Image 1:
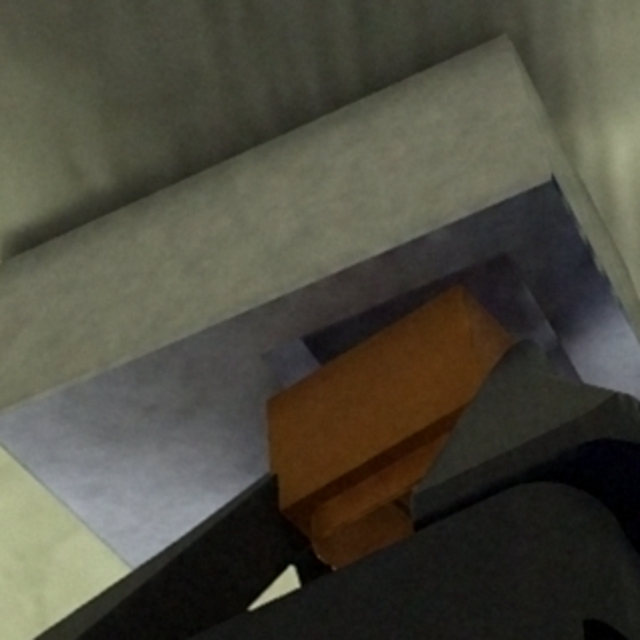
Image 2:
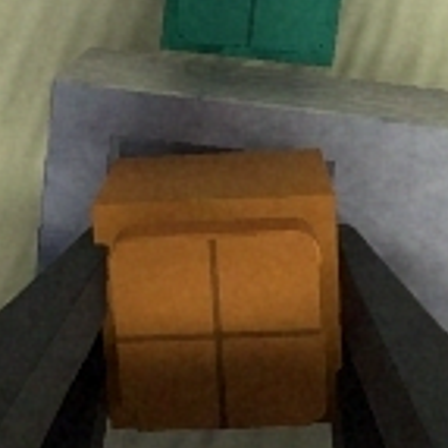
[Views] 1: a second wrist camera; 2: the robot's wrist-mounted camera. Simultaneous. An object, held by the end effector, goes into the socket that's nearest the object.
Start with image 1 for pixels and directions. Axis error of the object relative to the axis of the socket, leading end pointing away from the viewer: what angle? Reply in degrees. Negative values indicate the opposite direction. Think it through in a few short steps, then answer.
Leading end at [429, 406]
10 mm back along its center line: [439, 463]
If it were straight, that would be at [439, 464]
The difference has a component of 1.4 px toward the viewer
At about 4.91 px/mm, that's 1.4 / 4.91 = 0.3 mm
Its rear end leans asin(0.3 / 10) = 2° that way, so its leading end points away from the viewer
Answer: 2
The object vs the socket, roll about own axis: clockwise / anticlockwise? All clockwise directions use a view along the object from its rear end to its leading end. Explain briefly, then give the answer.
Across its leading end, its midline runs from [336, 460] to [526, 350]
Matched to the socket, that would run from [326, 449] to [535, 362]
So it's rolled about 10° anticlockwise
Answer: Anticlockwise
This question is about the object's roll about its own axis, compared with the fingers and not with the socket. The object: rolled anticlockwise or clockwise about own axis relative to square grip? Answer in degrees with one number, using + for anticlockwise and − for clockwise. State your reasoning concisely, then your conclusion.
Across its leading end, its midline runs from [336, 460] to [526, 350]
Square in the fingers, that would run from [330, 454] to [531, 356]
So it's rolled about 5° anticlockwise
Answer: 5
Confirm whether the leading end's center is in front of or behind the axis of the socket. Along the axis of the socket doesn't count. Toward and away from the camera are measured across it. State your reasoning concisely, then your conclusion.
Image 1: leading end at [429, 406], socket at [436, 384]
Image 2: leading end at [223, 251], socket at [209, 256]
Let g be the gap along the axis, d the offset away from image 1's camera, and s the offset to the right in image 1
s ≈ -1.5 mm
In image 1 it looks 2.8 mm out along the axis: 0.75 g + 0.67 d = 2.8
In image 2 it looks -0.8 mm out along the axis: 0.4 g - 0.86 d - 0.31 s = -0.8
Solving: g = 1.7 mm, d = 2.3 mm
Answer: Behind
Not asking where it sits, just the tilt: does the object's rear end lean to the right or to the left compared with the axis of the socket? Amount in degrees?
0°
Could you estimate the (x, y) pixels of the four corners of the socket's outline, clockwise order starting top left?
[258, 355], [505, 250], [600, 411], [376, 500]
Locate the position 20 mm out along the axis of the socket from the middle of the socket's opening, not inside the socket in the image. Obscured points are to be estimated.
[458, 503]
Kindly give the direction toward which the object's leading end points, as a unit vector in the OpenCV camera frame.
[-0.11, -0.58, 0.81]
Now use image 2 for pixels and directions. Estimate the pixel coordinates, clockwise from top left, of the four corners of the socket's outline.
[110, 133], [335, 161], [305, 374], [88, 347]
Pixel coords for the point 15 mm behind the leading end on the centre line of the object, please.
[220, 300]
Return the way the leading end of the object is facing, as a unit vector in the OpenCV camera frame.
[0.03, -0.16, 0.99]
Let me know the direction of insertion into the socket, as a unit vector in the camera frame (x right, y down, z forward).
[0.02, -0.13, 0.99]
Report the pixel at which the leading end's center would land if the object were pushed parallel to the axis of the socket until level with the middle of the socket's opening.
[223, 247]
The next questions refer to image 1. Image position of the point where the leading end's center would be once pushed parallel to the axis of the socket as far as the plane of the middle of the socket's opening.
[427, 397]
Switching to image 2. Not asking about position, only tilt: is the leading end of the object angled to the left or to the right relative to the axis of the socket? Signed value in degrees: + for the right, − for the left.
1
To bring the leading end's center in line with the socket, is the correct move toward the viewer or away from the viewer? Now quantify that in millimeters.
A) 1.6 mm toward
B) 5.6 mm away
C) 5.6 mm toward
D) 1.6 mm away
D
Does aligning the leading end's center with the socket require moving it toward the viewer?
No
